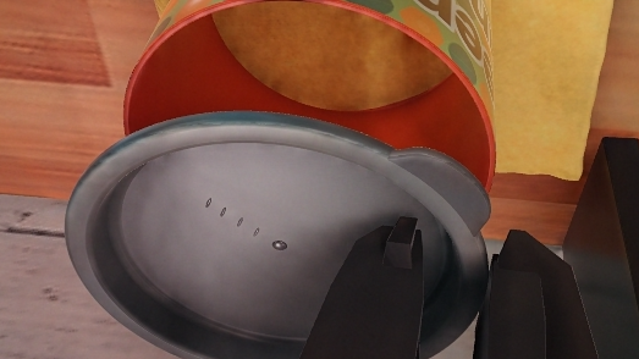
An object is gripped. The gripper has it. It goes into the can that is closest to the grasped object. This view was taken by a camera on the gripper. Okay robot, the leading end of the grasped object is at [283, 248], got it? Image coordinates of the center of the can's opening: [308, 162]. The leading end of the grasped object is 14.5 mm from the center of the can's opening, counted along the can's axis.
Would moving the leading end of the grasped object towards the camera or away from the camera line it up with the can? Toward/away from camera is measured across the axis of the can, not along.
Towards
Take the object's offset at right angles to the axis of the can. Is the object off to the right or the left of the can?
It's off to the left.
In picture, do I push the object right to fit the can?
Yes
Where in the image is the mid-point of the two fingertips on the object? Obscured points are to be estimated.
[454, 268]
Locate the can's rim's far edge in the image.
[283, 268]
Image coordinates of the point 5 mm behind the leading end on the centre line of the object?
[278, 272]
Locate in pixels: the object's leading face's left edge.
[111, 215]
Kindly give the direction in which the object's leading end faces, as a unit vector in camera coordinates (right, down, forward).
[0.07, -0.74, 0.67]
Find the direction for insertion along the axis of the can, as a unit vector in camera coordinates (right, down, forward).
[0.10, -0.73, 0.67]
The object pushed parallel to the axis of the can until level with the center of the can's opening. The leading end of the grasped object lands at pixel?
[297, 186]
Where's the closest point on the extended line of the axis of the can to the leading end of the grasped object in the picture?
[294, 224]
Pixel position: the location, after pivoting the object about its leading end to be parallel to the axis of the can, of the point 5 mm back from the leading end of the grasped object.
[277, 272]
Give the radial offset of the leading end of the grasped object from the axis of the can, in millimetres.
6.6
